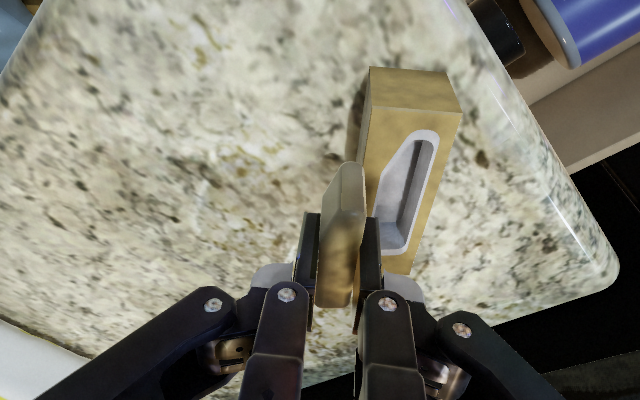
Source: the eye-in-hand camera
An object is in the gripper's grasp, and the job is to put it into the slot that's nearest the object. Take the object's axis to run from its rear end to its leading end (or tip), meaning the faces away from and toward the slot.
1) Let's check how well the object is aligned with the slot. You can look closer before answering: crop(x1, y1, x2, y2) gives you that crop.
crop(200, 50, 500, 350)
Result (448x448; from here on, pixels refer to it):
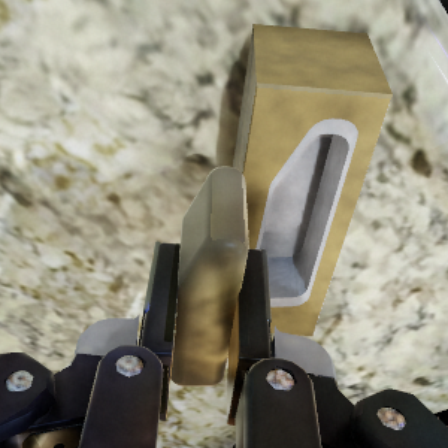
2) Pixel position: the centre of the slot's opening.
[294, 226]
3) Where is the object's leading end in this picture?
[205, 245]
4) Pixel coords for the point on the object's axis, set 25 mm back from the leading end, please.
[201, 320]
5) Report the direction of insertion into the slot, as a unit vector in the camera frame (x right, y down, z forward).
[0.07, -0.66, 0.75]
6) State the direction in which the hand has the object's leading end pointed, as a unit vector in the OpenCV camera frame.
[0.07, -0.66, 0.74]
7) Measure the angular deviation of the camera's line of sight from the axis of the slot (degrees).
41.5°
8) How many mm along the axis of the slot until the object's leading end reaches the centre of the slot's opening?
1.9 mm
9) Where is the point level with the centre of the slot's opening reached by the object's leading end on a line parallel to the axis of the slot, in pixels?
[205, 240]
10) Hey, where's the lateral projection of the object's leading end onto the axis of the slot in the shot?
[295, 231]
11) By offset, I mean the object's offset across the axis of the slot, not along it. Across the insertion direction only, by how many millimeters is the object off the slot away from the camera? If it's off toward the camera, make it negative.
+4.1 mm
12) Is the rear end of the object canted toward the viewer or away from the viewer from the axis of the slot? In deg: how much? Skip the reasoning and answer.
Away, 0.6°
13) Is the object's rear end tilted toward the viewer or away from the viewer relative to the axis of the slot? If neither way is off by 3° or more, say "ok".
ok
